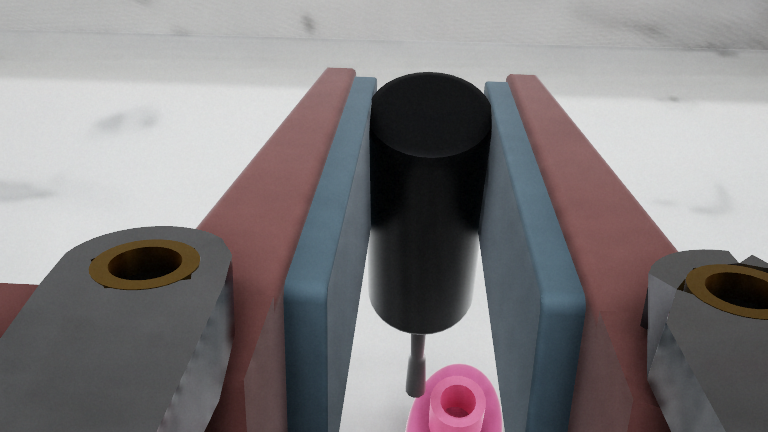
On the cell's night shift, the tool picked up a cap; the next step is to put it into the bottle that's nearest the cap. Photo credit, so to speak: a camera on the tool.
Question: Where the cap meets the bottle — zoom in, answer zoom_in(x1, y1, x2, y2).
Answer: zoom_in(370, 242, 560, 432)
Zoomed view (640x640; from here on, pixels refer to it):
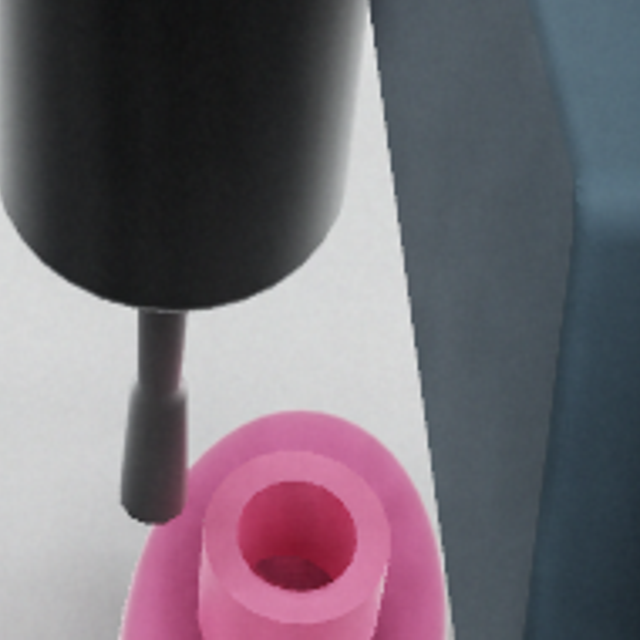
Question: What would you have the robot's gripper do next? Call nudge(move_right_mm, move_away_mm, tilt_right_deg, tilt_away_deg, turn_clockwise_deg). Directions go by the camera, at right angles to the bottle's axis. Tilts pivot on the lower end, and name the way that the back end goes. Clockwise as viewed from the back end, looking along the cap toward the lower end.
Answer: nudge(8.5, 2.1, 0, -1, 0)
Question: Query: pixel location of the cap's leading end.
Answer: (153, 493)
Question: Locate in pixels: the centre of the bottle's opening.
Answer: (296, 535)
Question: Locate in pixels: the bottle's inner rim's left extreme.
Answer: (236, 528)
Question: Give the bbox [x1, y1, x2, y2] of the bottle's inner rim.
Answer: [236, 480, 357, 591]
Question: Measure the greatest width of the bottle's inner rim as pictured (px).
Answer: 121 px
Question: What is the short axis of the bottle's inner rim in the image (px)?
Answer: 110 px
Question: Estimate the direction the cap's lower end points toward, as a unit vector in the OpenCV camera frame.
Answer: [0.01, 0.64, 0.77]
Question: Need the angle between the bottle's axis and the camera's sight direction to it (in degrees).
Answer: 26 degrees
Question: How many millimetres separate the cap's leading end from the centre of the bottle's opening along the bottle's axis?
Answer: 7.7 mm
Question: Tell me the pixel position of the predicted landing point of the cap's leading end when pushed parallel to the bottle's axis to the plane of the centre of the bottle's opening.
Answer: (150, 551)
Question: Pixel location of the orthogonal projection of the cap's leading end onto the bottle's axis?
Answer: (304, 476)
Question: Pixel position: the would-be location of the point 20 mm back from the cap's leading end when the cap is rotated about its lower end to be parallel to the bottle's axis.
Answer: (160, 317)
